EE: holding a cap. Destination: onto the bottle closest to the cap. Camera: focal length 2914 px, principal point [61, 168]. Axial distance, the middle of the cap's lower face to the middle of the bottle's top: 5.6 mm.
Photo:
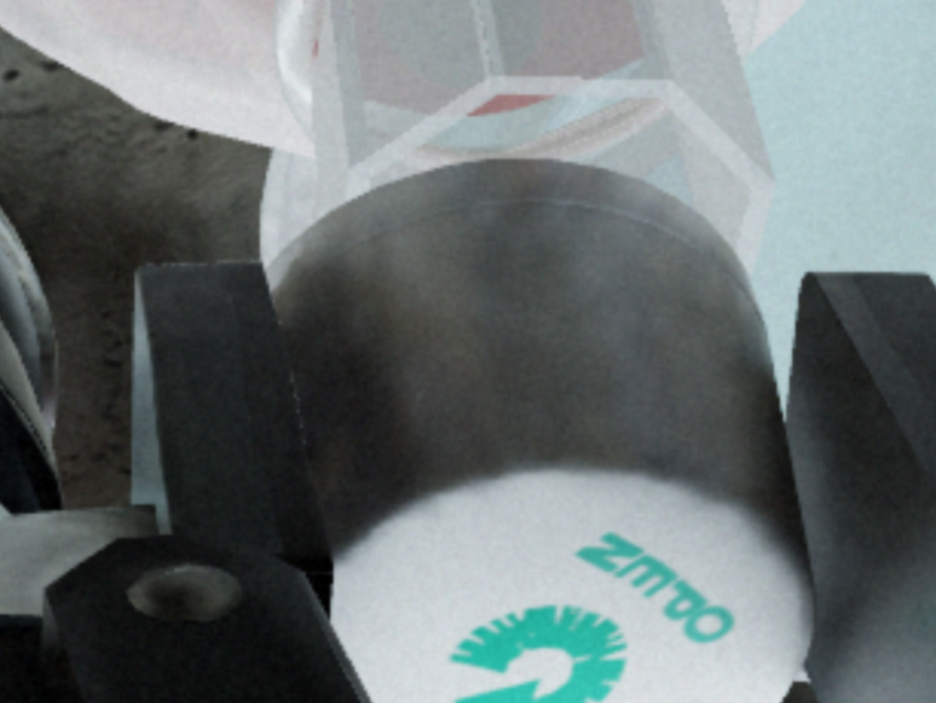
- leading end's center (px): [491, 360]
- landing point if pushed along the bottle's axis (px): [481, 298]
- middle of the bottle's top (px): [549, 243]
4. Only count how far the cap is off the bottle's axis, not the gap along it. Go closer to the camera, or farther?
Closer.
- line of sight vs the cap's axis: 44.3 degrees
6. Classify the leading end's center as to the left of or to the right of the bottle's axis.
left
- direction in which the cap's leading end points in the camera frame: [0.00, -0.64, 0.77]
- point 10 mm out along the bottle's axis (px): [571, 355]
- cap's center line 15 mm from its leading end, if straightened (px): [520, 540]
